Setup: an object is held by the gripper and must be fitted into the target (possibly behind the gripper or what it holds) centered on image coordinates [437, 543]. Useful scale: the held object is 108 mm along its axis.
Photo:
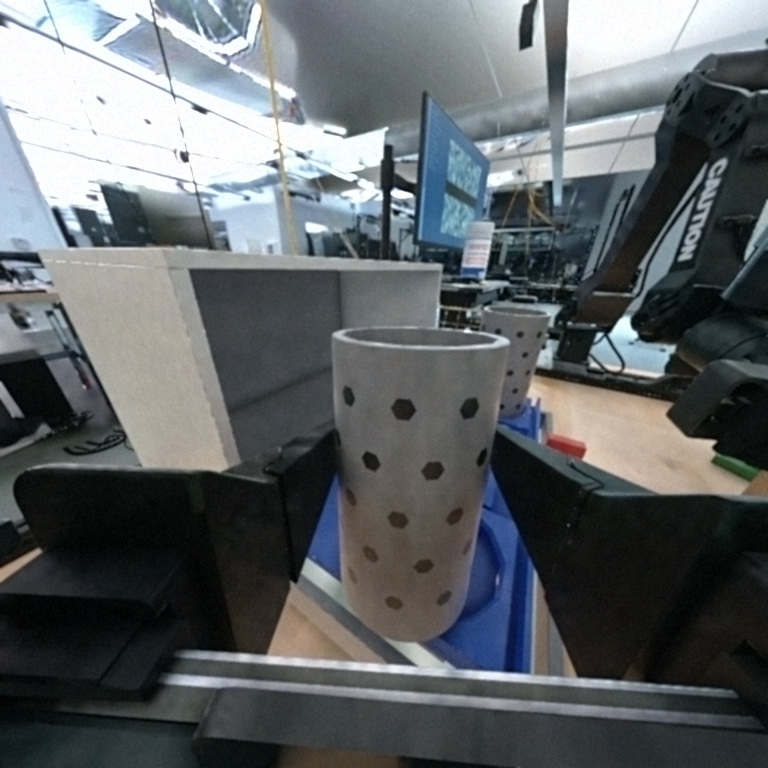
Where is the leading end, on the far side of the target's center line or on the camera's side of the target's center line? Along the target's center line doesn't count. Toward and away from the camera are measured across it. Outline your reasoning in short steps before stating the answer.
Leading end at (403, 565), target at (437, 543)
Gap along the axis ≈ 5.6 mm
Pushed straight in, it lands at (402, 572)
Its miss has a component of 37.9 px towards the camera
Scale that way ≈ 1.98 px/mm
Offset = 37.9 / 1.98 = 19.1 mm
Answer: Camera's side
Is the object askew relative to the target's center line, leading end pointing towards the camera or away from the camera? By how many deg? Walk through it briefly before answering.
If it were straight, the object would be seen about 30° from end-on
It's seen about 37° from end-on
Its top leans 37 - 30 = 7° away from the camera, so its leading end points towards the camera
Answer: Towards, 7 degrees
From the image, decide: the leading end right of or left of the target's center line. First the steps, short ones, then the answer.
Leading end at (403, 565), target at (437, 543)
Gap along the axis ≈ 5.6 mm
Pushed straight in, it lands at (402, 572)
Its miss has a component of 30.6 px left
Scale that way ≈ 2.04 px/mm
Offset = 30.6 / 2.04 = 15.0 mm
Answer: Left
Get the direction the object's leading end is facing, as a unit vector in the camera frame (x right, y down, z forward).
[-0.02, 0.95, 0.30]
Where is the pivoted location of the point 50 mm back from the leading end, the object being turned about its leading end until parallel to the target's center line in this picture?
(411, 488)
